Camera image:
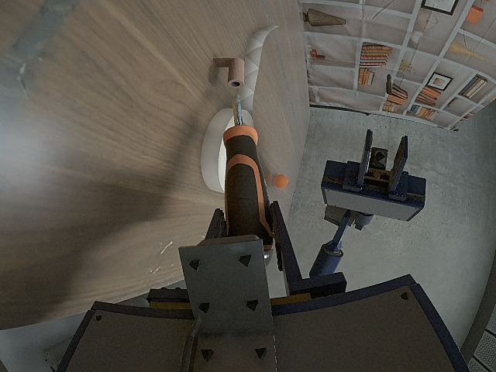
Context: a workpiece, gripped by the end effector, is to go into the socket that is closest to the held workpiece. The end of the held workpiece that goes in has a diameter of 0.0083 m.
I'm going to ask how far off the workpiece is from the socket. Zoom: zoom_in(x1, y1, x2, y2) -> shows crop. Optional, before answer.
zoom_in(180, 40, 280, 140)
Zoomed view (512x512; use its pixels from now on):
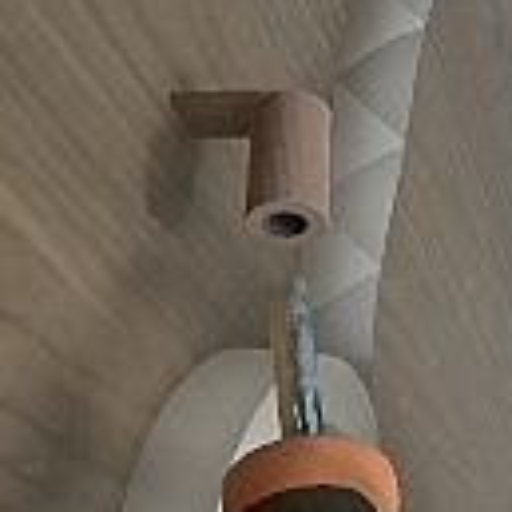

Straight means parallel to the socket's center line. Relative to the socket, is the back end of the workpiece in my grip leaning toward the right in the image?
Yes

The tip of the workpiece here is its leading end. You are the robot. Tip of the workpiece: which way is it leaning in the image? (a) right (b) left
b

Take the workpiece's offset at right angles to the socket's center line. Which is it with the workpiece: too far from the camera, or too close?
Too far from the camera, 7 mm.

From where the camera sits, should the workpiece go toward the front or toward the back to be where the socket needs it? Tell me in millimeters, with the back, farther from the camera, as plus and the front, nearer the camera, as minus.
-7 mm

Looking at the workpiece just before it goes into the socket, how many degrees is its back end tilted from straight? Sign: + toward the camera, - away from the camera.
+11.7°

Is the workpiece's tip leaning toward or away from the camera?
It's leaning away from the camera.
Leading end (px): [286, 289]
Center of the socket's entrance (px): [286, 224]
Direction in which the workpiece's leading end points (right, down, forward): [-0.11, -0.93, 0.35]
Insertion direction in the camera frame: [0.01, -0.99, 0.16]
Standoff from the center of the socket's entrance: 12 mm
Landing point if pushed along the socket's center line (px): [288, 241]
